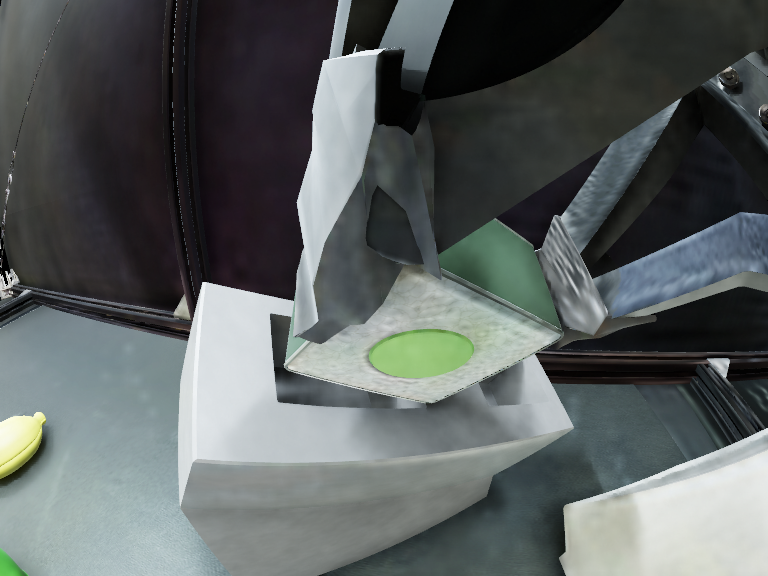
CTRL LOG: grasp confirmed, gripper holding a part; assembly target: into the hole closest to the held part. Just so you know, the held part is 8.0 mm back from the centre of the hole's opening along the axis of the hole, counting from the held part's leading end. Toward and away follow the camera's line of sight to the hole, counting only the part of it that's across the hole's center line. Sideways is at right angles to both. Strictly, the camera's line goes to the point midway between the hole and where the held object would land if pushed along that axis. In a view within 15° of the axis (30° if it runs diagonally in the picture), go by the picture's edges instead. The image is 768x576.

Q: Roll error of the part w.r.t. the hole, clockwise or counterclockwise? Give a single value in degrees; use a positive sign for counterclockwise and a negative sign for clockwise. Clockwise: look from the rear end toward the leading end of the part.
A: -9
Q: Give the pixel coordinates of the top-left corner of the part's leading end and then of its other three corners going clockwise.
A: (294, 280), (423, 328), (430, 404), (280, 369)
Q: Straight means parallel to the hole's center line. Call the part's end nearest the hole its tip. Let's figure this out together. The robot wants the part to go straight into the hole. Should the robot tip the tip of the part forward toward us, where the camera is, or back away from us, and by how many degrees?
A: Forward toward us, 8 degrees.
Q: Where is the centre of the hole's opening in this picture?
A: (350, 363)
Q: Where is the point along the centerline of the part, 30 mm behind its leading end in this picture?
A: (457, 275)
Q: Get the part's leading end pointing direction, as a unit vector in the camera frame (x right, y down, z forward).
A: [-0.57, 0.51, 0.65]
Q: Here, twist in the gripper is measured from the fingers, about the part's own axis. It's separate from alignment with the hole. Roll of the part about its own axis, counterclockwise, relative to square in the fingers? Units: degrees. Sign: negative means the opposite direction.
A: -9
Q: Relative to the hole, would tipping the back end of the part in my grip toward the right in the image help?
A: No
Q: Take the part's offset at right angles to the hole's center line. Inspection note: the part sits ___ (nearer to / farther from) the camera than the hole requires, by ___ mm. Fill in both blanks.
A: Nearer to, 0.8 mm
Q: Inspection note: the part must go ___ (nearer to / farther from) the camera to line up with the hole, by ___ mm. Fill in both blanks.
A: Farther from, 0.8 mm
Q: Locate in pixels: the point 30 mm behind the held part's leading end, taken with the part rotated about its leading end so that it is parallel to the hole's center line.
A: (445, 249)
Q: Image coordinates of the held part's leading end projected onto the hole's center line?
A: (366, 345)
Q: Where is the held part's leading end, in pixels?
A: (364, 346)
